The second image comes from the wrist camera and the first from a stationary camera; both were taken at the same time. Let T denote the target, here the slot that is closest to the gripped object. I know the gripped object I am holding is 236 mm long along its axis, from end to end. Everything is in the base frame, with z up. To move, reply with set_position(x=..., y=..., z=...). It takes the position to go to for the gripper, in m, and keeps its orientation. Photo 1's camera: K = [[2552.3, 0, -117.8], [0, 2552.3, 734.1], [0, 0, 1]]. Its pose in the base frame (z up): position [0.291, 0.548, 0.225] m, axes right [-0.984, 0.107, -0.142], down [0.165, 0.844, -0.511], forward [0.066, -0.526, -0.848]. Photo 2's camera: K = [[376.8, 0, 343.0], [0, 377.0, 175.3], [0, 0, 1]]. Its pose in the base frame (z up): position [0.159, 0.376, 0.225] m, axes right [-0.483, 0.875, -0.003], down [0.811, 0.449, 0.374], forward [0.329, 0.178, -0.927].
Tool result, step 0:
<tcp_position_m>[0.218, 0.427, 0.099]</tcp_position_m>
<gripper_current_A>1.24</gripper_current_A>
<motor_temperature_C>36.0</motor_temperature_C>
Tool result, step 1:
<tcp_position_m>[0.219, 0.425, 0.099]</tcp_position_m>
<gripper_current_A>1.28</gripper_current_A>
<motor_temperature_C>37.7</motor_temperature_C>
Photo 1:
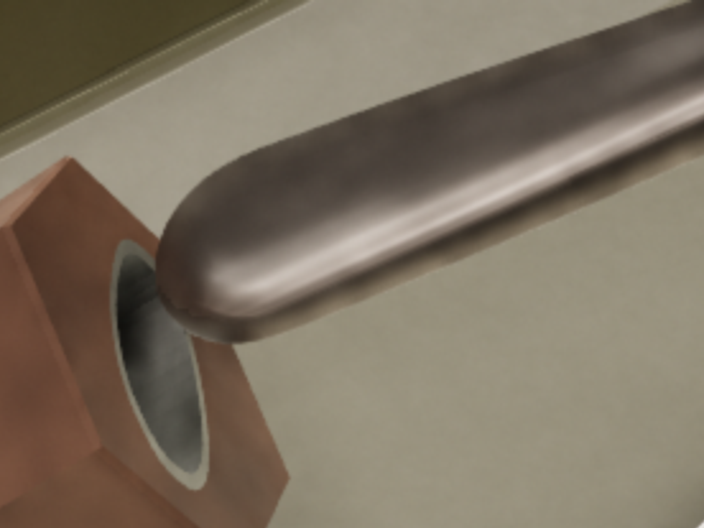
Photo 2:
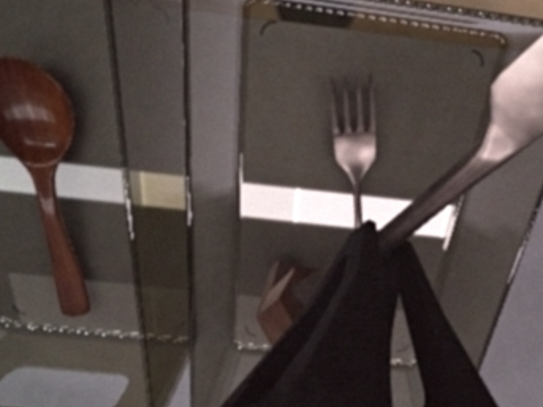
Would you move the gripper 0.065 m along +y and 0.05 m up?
set_position(x=0.219, y=0.490, z=0.149)

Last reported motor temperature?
37.7 C

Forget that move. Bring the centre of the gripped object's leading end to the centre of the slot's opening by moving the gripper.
set_position(x=0.220, y=0.429, z=0.095)
